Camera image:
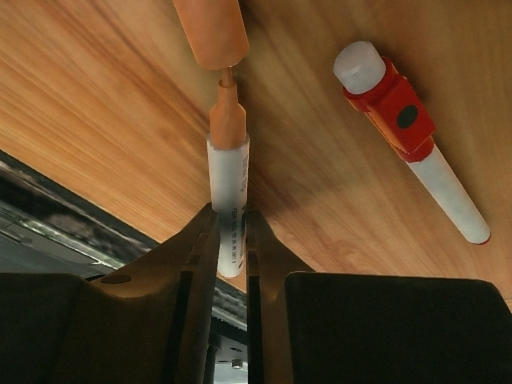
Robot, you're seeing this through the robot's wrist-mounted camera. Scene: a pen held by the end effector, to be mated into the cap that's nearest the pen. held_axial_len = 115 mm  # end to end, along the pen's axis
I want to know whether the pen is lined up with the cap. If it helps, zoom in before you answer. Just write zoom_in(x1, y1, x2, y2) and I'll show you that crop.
zoom_in(120, 10, 320, 210)
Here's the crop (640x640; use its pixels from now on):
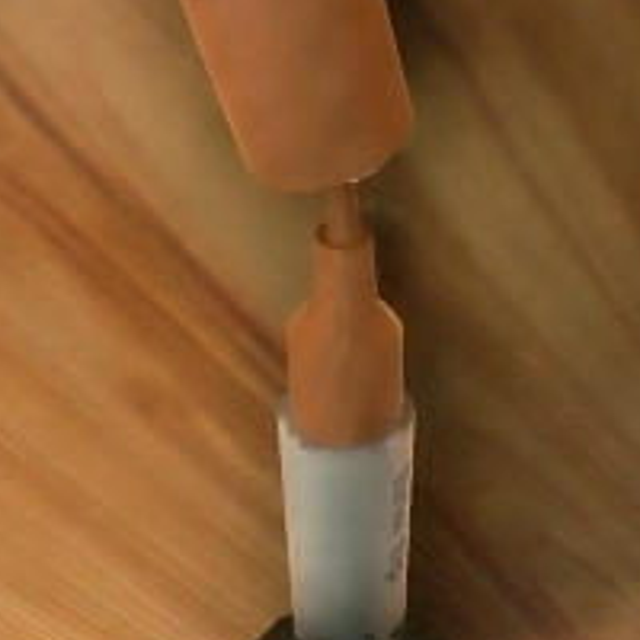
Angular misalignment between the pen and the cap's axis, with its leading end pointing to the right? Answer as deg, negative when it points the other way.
15
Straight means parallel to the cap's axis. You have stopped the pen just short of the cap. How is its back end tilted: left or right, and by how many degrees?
Left, 15°
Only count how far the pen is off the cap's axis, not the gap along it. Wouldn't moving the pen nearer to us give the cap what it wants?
Yes
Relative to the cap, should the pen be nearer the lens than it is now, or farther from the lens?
Nearer
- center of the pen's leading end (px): (342, 179)
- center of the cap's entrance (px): (329, 141)
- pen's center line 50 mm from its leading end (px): (348, 576)
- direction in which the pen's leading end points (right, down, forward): [0.05, -0.60, -0.79]
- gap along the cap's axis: 4.7 mm
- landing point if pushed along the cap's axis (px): (325, 125)
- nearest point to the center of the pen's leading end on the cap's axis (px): (346, 195)
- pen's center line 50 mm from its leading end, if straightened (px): (466, 562)
